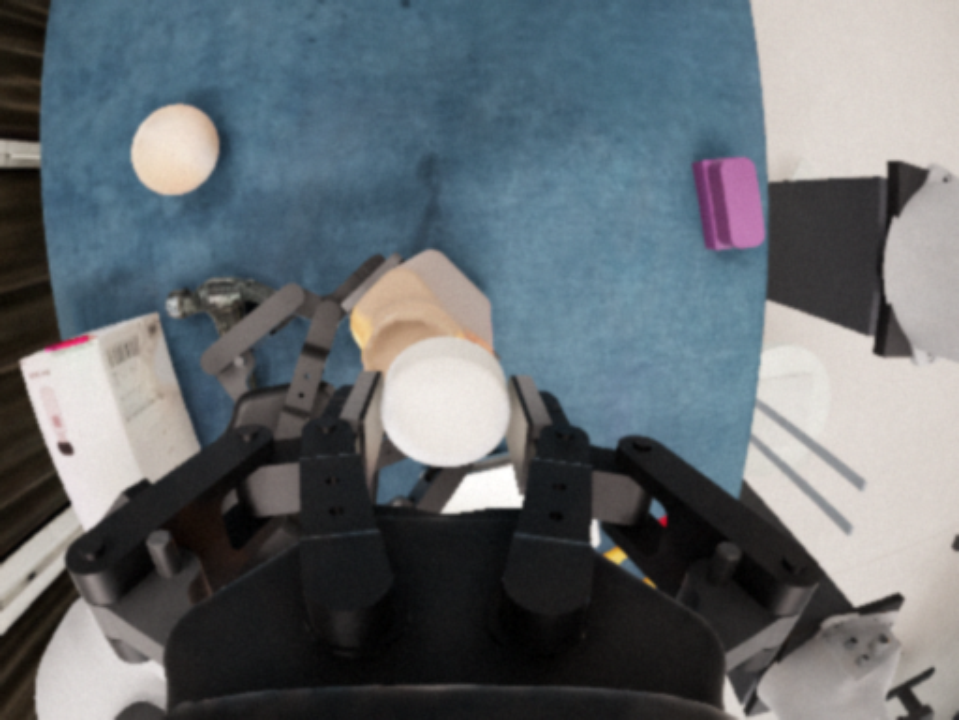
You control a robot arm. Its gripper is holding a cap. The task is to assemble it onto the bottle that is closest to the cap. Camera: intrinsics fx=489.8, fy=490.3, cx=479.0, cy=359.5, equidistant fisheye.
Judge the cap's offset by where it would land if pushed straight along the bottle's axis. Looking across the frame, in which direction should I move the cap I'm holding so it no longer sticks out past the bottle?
To the left.
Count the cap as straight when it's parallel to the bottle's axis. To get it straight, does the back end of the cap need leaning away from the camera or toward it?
Toward the camera
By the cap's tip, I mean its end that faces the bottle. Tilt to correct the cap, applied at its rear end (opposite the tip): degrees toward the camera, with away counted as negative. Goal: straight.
10.7°
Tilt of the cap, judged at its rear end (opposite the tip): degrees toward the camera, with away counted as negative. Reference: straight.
-10.7°
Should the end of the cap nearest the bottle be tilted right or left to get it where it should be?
right
